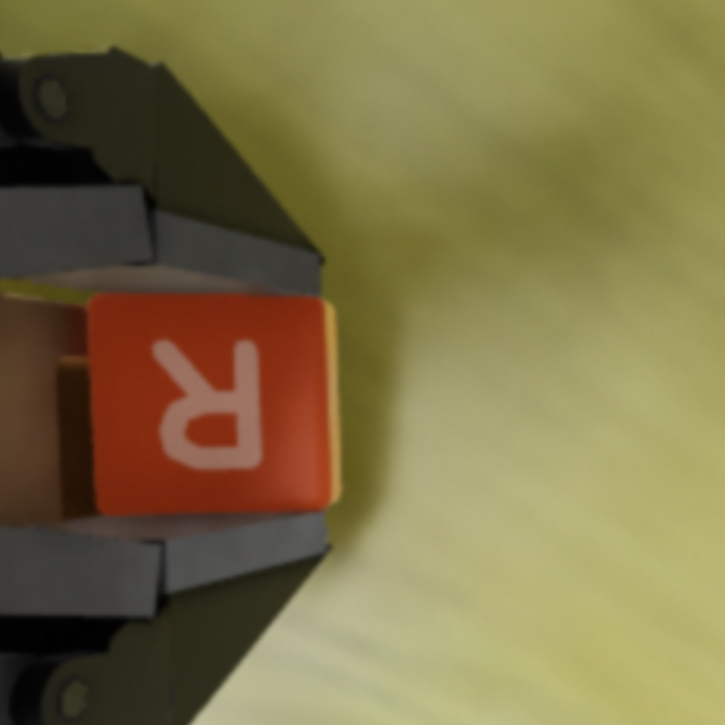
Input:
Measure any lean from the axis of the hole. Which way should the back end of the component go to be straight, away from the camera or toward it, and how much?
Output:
Toward the camera, 12 degrees.
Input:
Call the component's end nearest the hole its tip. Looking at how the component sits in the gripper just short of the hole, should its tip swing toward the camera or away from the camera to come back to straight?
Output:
Its tip should swing 12° away from the camera.
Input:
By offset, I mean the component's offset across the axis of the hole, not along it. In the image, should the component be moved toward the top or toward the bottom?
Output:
Bottom
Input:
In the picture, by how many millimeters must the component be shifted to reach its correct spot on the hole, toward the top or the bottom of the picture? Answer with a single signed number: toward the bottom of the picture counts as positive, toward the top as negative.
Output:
+9.4 mm
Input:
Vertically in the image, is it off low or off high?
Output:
High
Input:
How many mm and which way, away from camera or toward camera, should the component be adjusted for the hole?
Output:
1.2 mm toward the camera.
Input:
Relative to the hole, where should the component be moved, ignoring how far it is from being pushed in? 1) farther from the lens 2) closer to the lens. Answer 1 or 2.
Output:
2
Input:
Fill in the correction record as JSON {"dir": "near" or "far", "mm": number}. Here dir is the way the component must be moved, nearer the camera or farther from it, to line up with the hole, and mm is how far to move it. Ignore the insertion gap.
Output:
{"dir": "near", "mm": 1.2}
